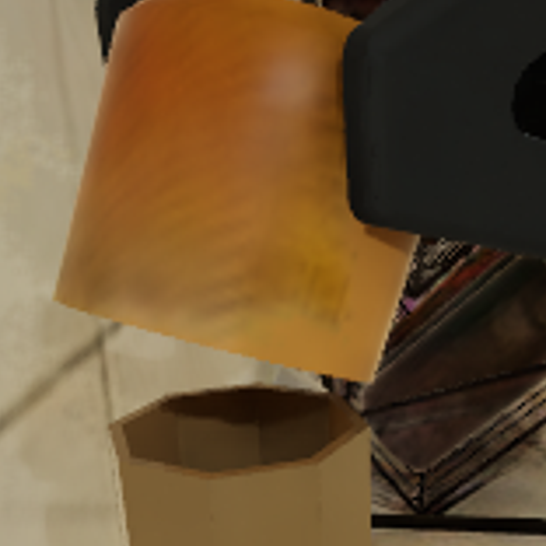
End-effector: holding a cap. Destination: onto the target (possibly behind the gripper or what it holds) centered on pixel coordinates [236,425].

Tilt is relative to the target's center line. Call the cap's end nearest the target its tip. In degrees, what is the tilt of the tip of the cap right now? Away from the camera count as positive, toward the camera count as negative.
-13°

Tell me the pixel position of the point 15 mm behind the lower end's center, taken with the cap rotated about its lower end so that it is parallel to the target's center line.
[202, 186]

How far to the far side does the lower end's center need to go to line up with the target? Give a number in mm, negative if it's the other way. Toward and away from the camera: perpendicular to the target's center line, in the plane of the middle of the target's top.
+0.9

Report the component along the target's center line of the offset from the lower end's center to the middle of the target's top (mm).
9.8 mm

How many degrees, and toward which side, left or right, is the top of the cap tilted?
18 degrees, right

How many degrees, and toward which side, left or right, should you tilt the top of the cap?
18 degrees, left

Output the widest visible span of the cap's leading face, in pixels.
332 px

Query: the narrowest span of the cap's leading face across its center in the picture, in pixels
15 px

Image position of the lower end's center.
[215, 340]

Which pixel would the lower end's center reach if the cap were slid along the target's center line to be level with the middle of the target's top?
[222, 429]

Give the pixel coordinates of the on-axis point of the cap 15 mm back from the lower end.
[251, 190]

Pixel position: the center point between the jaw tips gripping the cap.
[219, 100]

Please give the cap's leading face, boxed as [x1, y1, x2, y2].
[52, 298, 373, 382]
